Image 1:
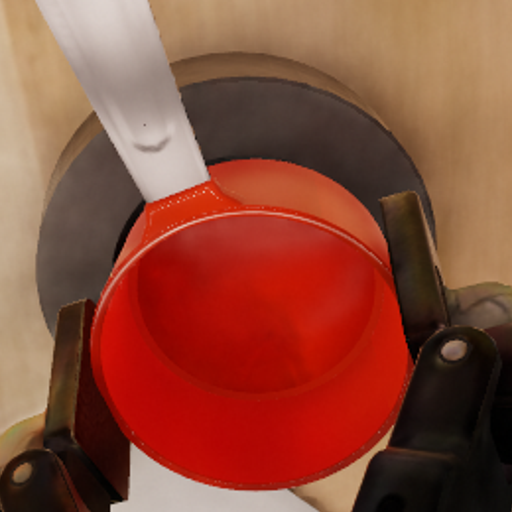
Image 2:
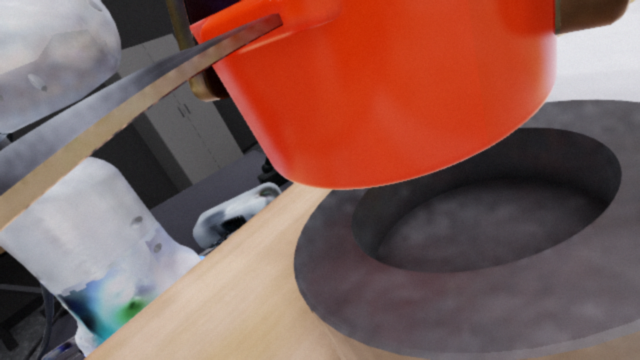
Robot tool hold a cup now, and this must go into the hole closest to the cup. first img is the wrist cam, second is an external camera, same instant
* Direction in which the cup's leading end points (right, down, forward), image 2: [0.38, 0.78, 0.49]
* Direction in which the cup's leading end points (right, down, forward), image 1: [0.05, -0.45, 0.89]
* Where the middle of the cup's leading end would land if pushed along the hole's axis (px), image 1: [239, 231]
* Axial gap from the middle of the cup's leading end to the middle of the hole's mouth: 29 mm
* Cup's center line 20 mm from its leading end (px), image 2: [366, 16]
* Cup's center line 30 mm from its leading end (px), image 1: [252, 356]
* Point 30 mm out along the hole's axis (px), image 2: [426, 80]
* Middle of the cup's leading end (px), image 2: [395, 108]
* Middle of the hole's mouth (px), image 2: [462, 186]
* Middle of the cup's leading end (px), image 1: [255, 288]
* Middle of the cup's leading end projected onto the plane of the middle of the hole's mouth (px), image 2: [436, 213]

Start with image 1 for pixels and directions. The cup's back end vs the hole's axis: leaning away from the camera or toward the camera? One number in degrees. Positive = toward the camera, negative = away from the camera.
+5

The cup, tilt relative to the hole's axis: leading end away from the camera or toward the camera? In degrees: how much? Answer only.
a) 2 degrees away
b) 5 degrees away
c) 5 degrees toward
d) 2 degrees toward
b
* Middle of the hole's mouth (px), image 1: [240, 276]

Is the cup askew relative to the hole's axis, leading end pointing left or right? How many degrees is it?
Right, 8 degrees
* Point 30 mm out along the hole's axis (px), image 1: [256, 338]

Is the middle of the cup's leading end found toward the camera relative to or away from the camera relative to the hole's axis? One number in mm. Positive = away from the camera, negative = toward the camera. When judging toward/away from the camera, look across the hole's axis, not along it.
-12

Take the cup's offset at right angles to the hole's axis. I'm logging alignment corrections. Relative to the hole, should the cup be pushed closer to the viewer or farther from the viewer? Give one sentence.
It should be pushed farther from the viewer.

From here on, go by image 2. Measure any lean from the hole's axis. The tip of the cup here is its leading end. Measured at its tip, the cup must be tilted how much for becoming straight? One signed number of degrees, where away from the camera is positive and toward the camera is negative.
-8°
